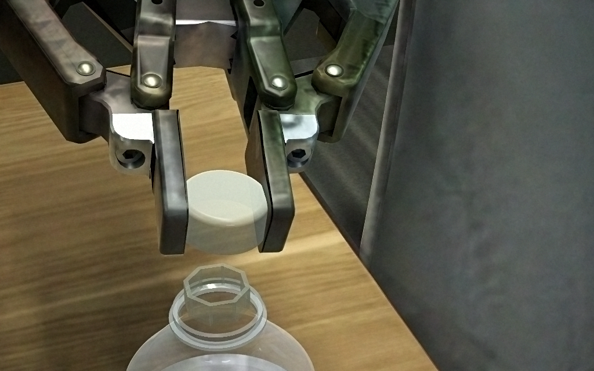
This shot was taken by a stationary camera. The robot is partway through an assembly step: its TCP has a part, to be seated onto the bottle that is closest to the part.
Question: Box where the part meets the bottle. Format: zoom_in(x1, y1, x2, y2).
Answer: zoom_in(80, 161, 290, 371)
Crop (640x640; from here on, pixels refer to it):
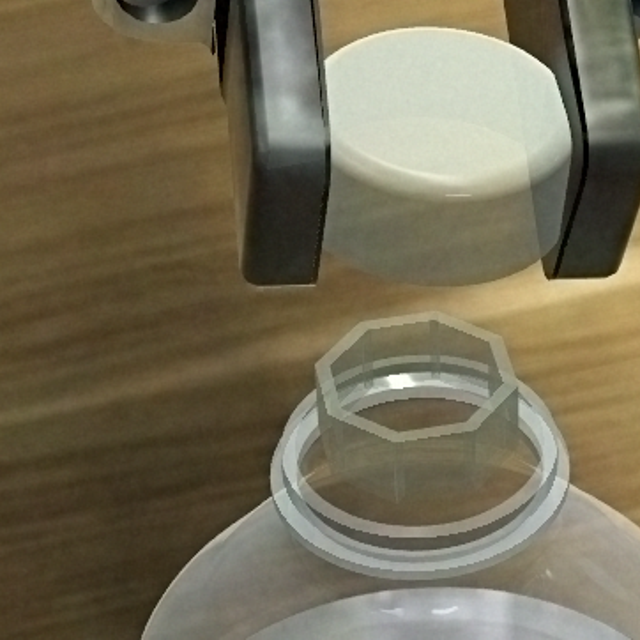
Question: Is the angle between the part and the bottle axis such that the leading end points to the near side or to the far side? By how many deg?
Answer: 2 degrees to the far side
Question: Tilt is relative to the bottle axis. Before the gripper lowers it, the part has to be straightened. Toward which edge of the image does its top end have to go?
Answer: Left
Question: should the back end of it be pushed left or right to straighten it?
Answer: left
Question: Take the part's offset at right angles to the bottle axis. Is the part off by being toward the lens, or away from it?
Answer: Toward the lens, 4.0 mm.
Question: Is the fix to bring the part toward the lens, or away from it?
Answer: Away from the lens, 4.0 mm.
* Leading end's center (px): (431, 198)
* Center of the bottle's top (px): (416, 374)
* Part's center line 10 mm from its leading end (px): (440, 112)
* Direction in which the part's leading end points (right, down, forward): [-0.12, 0.81, 0.58]
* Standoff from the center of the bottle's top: 24.3 mm
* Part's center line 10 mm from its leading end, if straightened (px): (429, 110)
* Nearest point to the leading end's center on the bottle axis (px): (410, 174)
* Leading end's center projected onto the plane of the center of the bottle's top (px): (436, 400)
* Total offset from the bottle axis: 4.4 mm
